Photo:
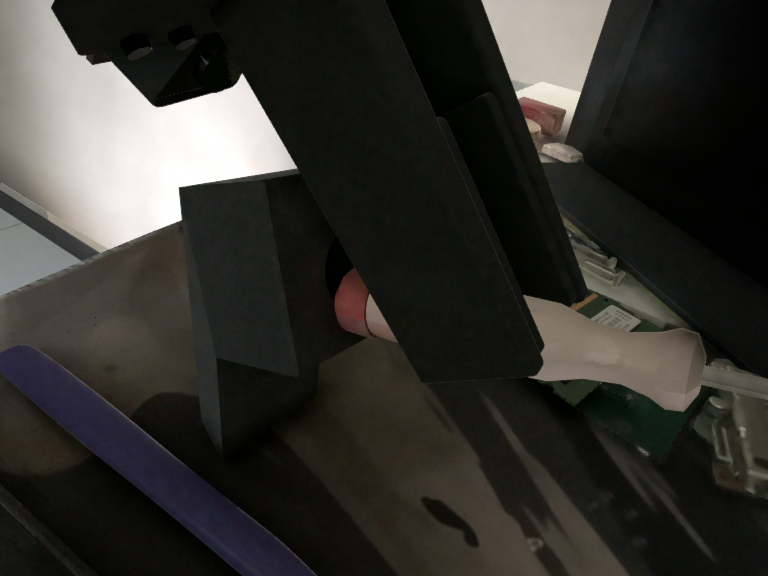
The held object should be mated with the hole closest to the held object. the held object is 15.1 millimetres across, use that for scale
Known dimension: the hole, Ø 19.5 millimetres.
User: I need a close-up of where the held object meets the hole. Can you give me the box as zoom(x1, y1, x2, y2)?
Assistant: zoom(280, 150, 680, 550)
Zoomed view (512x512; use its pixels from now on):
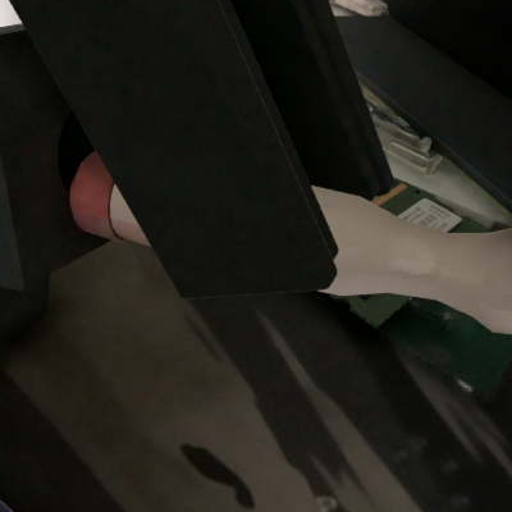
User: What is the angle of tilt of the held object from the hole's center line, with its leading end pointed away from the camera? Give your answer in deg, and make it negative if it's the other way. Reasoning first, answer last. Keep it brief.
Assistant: If it were straight, the held object would be seen about 49° from end-on
It's seen about 54° from end-on
Its back end leans 54 - 49 = 5° farther from the camera, so its leading end points closer to the camera
So: -5
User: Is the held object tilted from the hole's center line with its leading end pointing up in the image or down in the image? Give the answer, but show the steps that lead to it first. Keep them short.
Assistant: Leading end at (91, 189)
50 mm back along its center line: (383, 253)
If it were straight, that would be at (379, 219)
The difference has a component of 35.1 px down in the image
At about 7.55 px/mm, that's 35.1 / 7.55 = 4.6 mm
Its back end leans asin(4.6 / 50) = 5° that way, so its leading end points up in the image
So: up
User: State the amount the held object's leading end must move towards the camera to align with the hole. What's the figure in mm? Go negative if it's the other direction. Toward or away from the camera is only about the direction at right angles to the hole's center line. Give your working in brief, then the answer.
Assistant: Leading end at (91, 189), hole at (96, 152)
Gap along the axis ≈ 0.7 mm
Pushed straight in, it lands at (88, 189)
Its miss has a component of 5.1 px closer to the camera
Scale that way ≈ 3.76 px/mm
Offset = 5.1 / 3.76 = 1.4 mm
So: -1.4
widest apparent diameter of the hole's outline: 111 px
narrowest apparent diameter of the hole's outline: 73 px
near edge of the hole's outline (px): (57, 148)
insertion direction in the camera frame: [-0.79, -0.07, 0.62]
